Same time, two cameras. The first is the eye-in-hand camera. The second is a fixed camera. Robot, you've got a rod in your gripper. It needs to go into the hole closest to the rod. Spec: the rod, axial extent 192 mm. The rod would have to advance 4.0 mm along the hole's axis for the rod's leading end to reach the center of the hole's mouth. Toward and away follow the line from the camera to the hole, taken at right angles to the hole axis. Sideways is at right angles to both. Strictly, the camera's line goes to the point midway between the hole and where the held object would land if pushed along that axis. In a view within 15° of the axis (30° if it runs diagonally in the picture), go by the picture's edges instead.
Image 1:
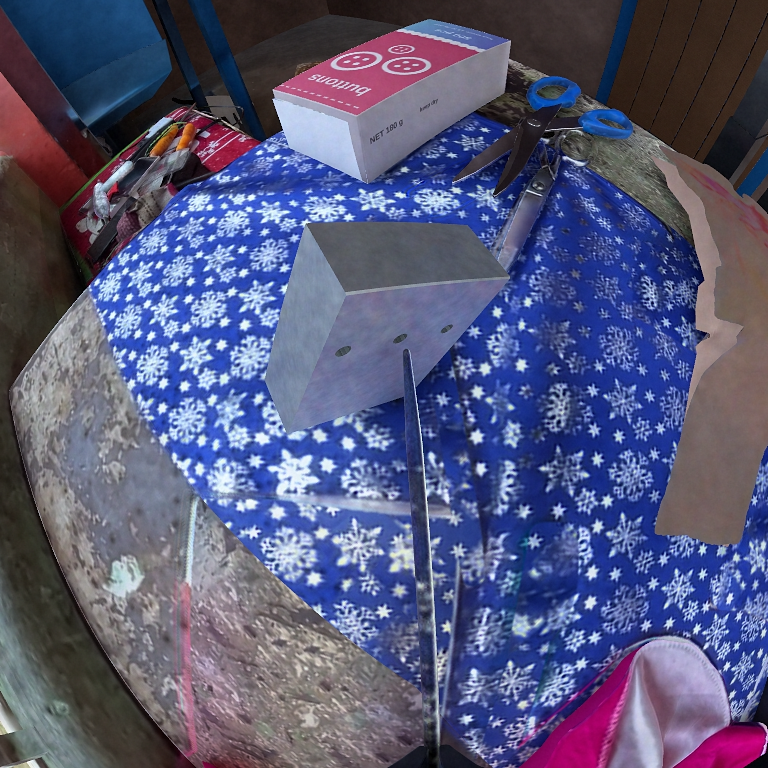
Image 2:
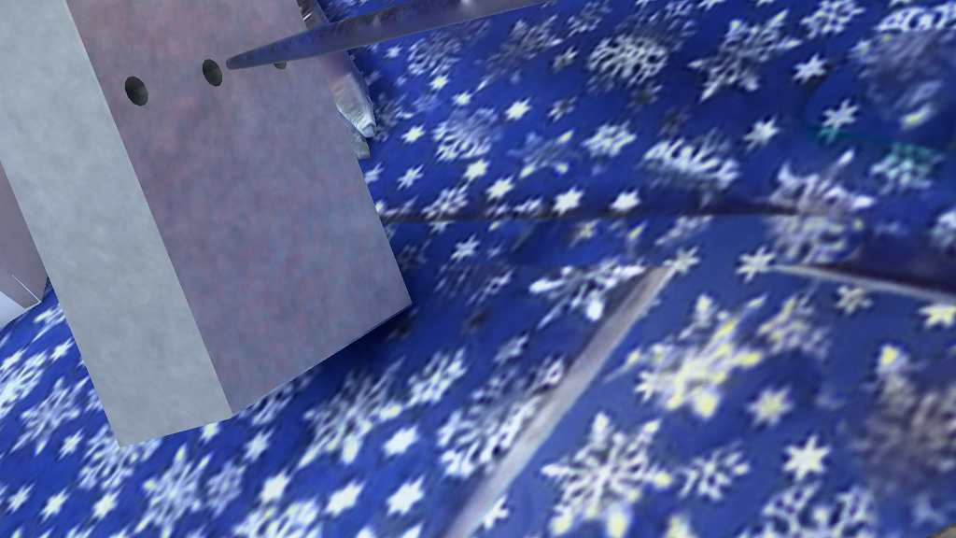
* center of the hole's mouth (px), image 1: (400, 338)
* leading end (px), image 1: (406, 348)
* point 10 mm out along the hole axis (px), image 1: (415, 364)
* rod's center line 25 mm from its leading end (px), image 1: (412, 423)
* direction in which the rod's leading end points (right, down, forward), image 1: [-0.05, -0.91, 0.41]
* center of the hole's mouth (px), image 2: (212, 72)
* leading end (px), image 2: (228, 64)
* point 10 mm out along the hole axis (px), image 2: (254, 54)
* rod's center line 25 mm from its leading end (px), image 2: (302, 45)
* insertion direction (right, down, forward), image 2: [-0.83, 0.25, 0.49]
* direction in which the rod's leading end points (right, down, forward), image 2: [-0.63, 0.01, 0.77]
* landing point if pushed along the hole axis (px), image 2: (211, 71)
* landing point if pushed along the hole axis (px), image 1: (400, 338)
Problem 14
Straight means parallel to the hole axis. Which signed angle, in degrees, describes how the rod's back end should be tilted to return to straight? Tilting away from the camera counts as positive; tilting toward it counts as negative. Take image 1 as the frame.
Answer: +10.3°
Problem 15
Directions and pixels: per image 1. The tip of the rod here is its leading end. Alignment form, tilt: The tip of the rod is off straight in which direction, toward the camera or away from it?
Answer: The tip is off straight by 10.3° away from the camera.
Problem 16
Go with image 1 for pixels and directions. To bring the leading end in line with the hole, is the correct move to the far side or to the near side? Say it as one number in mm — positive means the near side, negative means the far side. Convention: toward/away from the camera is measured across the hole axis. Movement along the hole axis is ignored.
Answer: 0
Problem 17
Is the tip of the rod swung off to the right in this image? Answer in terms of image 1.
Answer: Yes.
